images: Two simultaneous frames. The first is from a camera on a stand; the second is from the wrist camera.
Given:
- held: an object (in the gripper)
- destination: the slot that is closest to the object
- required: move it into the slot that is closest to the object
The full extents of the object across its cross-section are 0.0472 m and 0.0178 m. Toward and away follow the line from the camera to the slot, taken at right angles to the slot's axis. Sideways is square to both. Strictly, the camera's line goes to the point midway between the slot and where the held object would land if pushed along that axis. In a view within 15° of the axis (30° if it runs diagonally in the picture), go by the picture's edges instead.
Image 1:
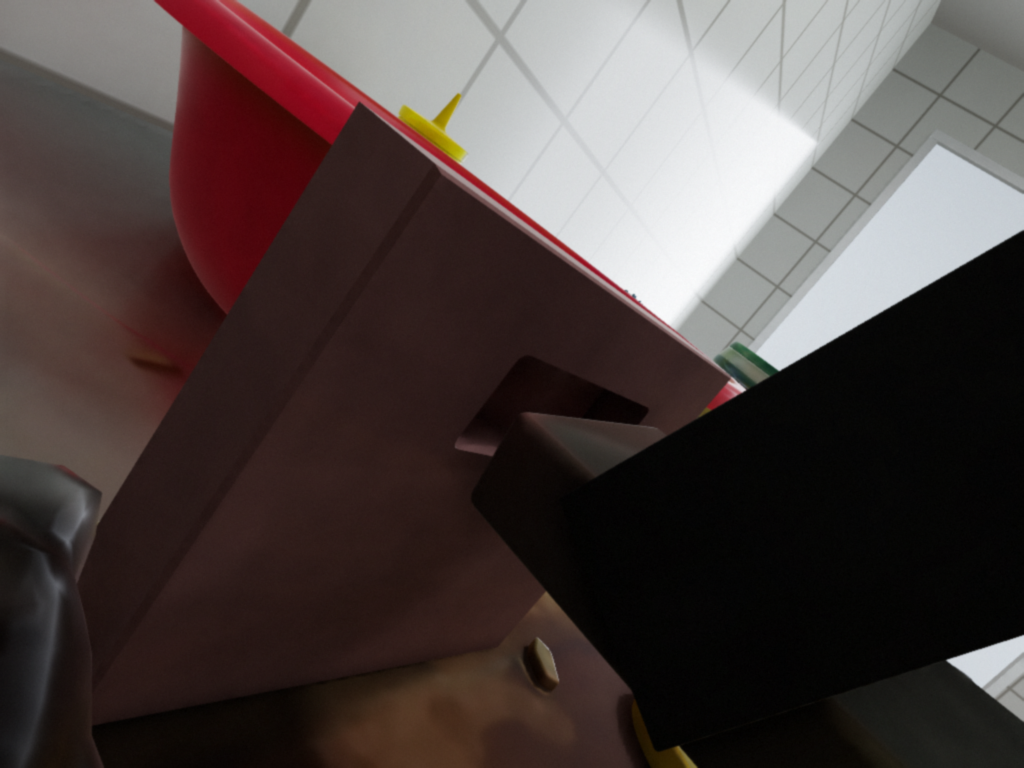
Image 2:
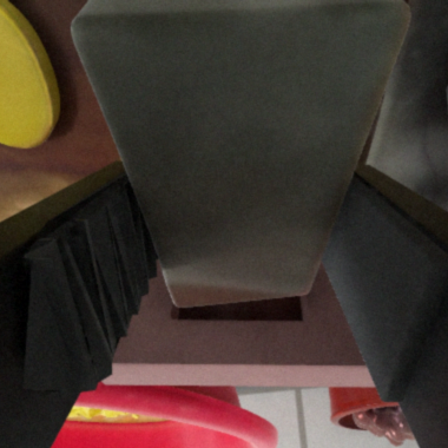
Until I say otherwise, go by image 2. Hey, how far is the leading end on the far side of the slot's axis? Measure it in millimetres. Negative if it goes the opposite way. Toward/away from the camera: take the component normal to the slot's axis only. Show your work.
Image 2: leading end at x=240, y=281, slot at x=240, y=295
Image 1: leading end at x=571, y=455, slot at x=565, y=425
Let g be the gap along the axis, d the offset away from image 2's camera, and s the offset to the right in image 2
s ≈ 0.1 mm
In image 2 it looks 5.2 mm out along the axis: 0.52 g + 0.85 d = 5.2
In image 1 it looks 4.7 mm out along the axis: 0.88 g + 0.14 d - 0.46 s = 4.7
Solving: g = 4.9 mm, d = 3.1 mm
=> 3.1

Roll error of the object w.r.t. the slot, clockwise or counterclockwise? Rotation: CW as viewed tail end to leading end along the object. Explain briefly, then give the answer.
Across its leading end, its midline runs from x=175, y=287 to x=302, y=275
Matched to the slot, that would run from x=176, y=280 to x=303, y=281
So it's rolled about 7° counterclockwise
=> Counterclockwise

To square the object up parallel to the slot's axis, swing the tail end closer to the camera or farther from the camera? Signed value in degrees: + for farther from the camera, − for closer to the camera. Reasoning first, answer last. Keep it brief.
If it were straight, the object would be seen about 34° from end-on
It's seen about 30° from end-on
Its tail end leans 34 - 30 = 4° closer to the camera, so its leading end points farther from the camera
=> 4

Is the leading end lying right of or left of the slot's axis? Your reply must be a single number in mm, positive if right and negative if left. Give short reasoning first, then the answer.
Leading end at x=240, y=281, slot at x=240, y=295
Gap along the axis ≈ 4.9 mm
Pushed straight in, it lands at x=240, y=288
Its miss has a component of 0.3 px right
Scale that way ≈ 2.69 px/mm
Offset = 0.3 / 2.69 = 0.1 mm
=> 0.1
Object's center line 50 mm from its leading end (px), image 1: x=807, y=676
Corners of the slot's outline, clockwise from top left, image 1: x=523, y=352, x=651, y=409, x=594, y=476, x=450, y=447
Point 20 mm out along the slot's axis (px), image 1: x=637, y=501
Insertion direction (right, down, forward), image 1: [-0.56, -0.60, 0.57]
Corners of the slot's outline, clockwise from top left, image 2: x=178, y=273, x=303, y=274, x=310, y=321, x=168, y=319
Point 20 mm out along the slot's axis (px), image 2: x=239, y=262
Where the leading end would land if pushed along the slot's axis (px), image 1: x=555, y=438

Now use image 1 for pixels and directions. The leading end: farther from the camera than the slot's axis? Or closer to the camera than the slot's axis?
Farther

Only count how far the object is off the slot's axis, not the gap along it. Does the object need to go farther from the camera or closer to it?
Closer to the camera, by 0.8 mm.

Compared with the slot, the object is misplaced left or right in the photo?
Left

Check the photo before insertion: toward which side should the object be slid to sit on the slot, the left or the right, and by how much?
The right, 3.0 mm
